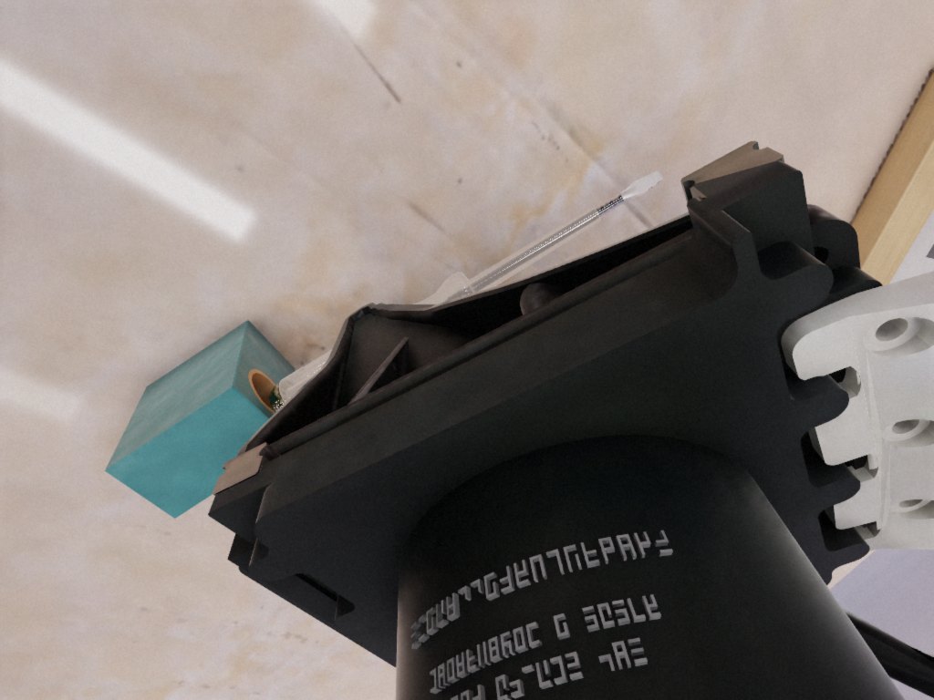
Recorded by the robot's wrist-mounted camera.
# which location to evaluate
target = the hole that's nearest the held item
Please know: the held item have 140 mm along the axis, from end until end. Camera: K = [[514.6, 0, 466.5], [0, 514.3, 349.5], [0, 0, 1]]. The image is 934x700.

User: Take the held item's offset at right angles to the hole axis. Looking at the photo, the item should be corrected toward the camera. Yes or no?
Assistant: No

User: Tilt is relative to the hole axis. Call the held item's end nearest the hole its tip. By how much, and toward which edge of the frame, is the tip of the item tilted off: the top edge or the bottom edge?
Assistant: 2° toward the top edge

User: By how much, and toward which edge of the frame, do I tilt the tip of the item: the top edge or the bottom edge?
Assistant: 2° toward the bottom edge

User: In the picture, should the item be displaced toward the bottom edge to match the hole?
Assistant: No

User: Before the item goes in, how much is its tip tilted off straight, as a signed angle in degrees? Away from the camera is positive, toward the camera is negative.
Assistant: +6°
